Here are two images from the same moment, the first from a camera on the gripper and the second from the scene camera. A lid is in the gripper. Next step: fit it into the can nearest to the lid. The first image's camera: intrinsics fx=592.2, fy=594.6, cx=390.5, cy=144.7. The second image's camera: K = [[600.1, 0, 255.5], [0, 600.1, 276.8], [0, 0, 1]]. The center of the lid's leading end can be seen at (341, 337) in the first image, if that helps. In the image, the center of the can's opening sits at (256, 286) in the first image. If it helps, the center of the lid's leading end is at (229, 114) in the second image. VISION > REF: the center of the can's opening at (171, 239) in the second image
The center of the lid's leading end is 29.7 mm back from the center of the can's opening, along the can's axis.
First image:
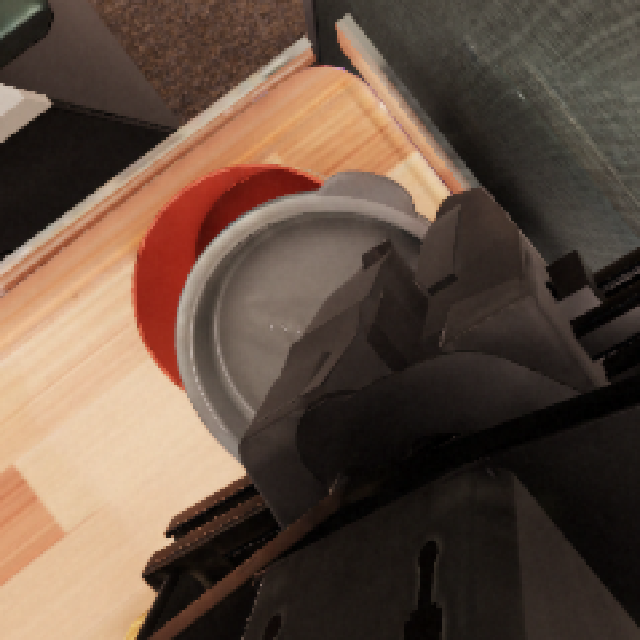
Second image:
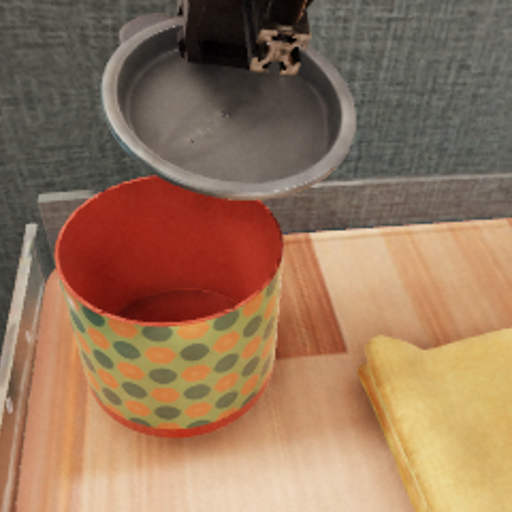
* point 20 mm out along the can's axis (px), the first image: (240, 303)
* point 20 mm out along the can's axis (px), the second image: (166, 181)
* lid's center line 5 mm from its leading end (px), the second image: (231, 100)
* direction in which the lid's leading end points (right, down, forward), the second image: [-0.17, 0.52, 0.84]
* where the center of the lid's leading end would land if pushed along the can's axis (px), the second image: (229, 202)
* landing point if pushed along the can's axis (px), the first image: (346, 306)
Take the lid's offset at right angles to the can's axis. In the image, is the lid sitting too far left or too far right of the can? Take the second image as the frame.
Right
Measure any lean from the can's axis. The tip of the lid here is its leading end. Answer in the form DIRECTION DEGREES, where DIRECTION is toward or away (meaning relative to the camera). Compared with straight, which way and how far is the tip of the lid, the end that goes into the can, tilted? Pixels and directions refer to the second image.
away 14
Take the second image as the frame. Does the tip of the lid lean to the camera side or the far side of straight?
It leans to the far side, by 14°.
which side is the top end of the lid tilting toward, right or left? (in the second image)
right
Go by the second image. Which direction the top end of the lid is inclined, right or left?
It is inclined to the right.
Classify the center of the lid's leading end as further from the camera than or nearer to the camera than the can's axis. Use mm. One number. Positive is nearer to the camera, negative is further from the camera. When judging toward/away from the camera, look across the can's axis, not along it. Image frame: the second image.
-16.0
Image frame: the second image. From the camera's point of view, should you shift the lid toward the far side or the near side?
The near side
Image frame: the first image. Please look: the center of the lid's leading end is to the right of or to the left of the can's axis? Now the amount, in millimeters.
right, 23.0 mm
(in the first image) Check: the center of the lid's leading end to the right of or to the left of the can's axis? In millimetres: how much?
right, 23.0 mm
